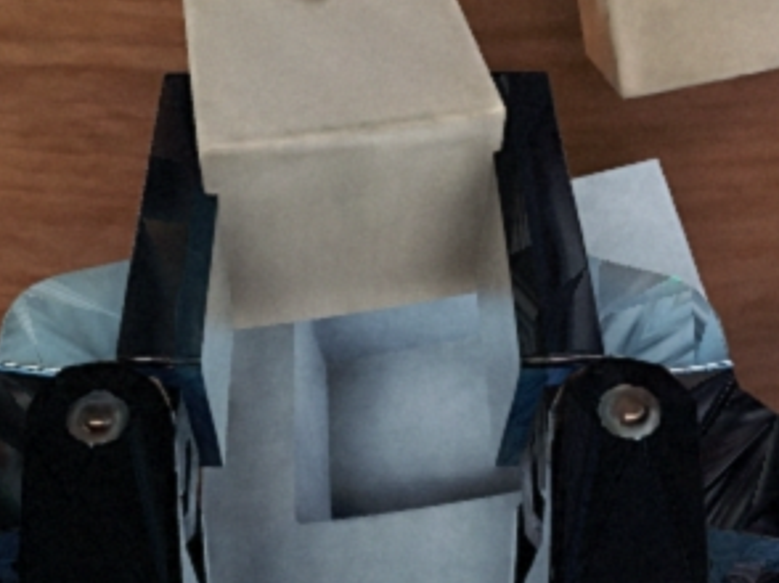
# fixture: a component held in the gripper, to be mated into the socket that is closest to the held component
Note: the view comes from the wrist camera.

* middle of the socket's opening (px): (429, 383)
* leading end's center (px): (333, 220)
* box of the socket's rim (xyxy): [293, 250, 592, 525]
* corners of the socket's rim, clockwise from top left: (293, 299), (544, 250), (592, 476), (295, 525)
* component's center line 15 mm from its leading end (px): (332, 133)
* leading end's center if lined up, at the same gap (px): (394, 291)
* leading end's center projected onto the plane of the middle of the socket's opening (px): (372, 315)
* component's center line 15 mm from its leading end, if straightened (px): (300, 136)
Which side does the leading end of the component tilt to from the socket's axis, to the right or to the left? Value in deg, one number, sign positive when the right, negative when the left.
-13
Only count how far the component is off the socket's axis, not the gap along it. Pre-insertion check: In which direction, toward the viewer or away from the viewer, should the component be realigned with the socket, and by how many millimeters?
Toward the viewer, 13.6 mm
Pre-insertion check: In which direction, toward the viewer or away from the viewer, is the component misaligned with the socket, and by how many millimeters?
Away from the viewer, 13.6 mm
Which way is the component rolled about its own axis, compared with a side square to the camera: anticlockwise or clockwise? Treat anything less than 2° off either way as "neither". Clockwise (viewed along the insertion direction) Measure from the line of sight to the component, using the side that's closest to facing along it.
anticlockwise
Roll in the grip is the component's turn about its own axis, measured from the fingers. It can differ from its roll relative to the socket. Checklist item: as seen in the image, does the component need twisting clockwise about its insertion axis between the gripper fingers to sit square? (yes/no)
Yes
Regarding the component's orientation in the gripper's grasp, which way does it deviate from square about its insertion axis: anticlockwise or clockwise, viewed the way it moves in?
Anticlockwise
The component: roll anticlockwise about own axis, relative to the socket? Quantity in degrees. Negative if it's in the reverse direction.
8
